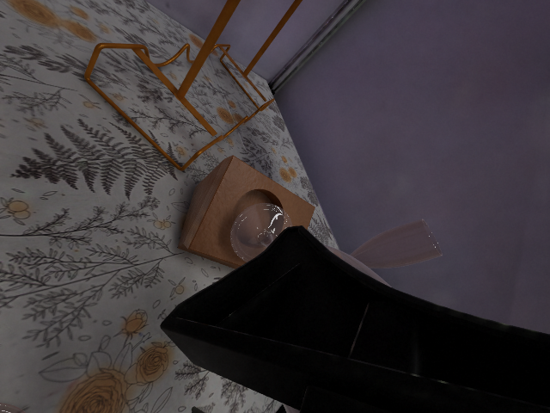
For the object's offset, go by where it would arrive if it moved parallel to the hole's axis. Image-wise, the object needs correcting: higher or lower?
Higher
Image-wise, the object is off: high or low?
Low
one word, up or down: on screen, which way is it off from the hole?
down
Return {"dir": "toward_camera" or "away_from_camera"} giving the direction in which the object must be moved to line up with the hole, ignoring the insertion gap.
{"dir": "away_from_camera"}
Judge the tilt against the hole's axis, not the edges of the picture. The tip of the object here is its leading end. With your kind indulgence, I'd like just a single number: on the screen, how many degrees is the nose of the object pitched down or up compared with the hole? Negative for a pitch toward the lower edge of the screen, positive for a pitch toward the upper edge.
+14°
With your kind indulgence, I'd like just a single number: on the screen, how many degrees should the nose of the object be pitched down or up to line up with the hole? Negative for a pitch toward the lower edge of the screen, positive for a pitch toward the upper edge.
-14°
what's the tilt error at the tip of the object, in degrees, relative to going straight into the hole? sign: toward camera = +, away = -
-12°
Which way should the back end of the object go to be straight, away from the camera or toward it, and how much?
Away from the camera, 12 degrees.
